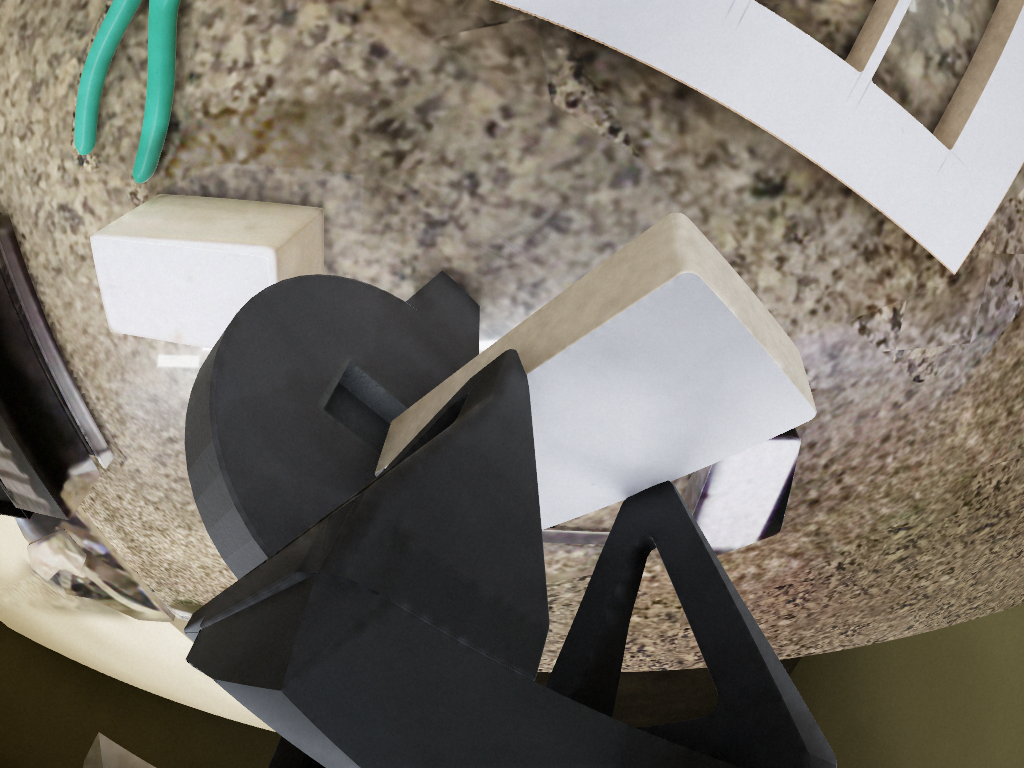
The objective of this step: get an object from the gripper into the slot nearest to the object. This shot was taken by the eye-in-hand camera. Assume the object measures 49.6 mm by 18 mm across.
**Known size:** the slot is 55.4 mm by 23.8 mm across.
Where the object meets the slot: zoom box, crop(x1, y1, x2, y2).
crop(210, 138, 840, 768)
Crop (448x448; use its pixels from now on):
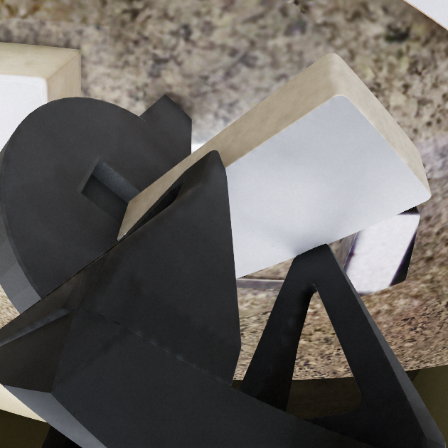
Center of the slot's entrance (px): (139, 214)
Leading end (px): (170, 247)
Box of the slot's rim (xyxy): [80, 158, 188, 268]
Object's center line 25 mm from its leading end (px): (207, 228)
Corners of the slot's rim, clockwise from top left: (100, 158), (188, 230), (180, 268), (80, 192)
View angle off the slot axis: 49 degrees
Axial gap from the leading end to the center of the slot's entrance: 0.0058 m
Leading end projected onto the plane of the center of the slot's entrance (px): (161, 252)
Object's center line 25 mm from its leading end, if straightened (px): (213, 222)

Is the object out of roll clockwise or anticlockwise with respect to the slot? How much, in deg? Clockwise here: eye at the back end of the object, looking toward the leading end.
7 degrees anticlockwise

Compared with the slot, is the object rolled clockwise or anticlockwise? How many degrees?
7 degrees anticlockwise

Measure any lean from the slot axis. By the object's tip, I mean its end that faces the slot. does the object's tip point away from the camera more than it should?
yes

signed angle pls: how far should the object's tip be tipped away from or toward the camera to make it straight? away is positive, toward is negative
-11°

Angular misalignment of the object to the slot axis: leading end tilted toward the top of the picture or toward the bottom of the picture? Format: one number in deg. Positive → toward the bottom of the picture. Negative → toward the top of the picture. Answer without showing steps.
-1

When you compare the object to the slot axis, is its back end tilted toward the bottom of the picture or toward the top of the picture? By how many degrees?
1 degree down

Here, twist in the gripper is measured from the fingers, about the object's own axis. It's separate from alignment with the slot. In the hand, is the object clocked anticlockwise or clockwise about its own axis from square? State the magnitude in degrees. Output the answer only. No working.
11 degrees anticlockwise
